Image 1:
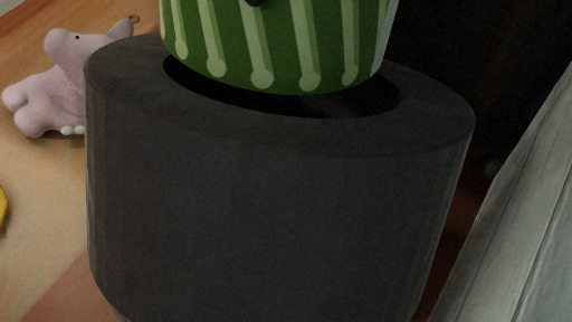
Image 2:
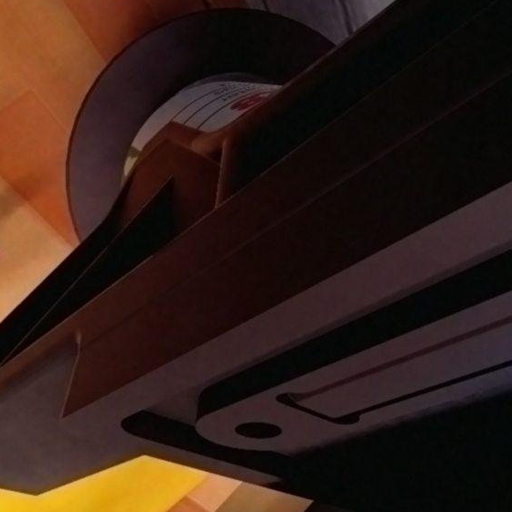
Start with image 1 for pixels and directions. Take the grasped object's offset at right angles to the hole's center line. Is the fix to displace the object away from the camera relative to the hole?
No
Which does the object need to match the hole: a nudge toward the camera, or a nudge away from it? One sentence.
It needs a nudge toward the camera.
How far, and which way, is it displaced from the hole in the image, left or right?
4.7 mm left
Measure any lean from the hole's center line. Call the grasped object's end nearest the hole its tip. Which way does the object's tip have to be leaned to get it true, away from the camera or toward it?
Toward
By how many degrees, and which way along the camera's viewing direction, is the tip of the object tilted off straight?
14° away from the camera
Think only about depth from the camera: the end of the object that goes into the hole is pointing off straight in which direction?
Away from the camera
